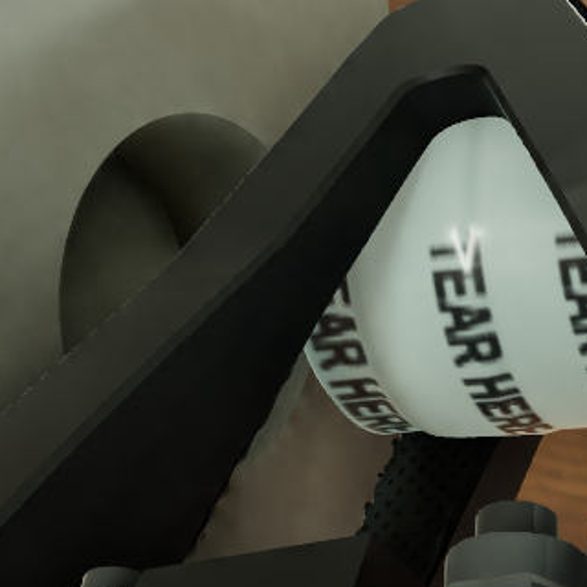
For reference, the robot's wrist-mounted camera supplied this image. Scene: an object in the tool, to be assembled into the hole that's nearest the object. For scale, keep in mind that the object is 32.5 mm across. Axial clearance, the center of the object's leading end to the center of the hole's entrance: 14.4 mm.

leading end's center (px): (371, 254)
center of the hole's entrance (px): (204, 293)
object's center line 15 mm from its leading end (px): (521, 239)
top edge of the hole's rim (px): (199, 112)
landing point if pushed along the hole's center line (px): (254, 262)
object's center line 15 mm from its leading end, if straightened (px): (511, 243)
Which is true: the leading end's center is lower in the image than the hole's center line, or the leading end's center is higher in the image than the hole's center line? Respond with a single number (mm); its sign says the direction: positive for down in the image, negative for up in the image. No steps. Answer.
-3
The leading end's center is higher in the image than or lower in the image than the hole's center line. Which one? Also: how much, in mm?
higher, 3 mm
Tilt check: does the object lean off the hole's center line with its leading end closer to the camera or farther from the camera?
closer
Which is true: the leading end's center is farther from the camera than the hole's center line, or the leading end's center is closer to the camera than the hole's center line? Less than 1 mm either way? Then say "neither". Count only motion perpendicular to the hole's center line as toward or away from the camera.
farther
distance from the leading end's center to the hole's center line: 7 mm
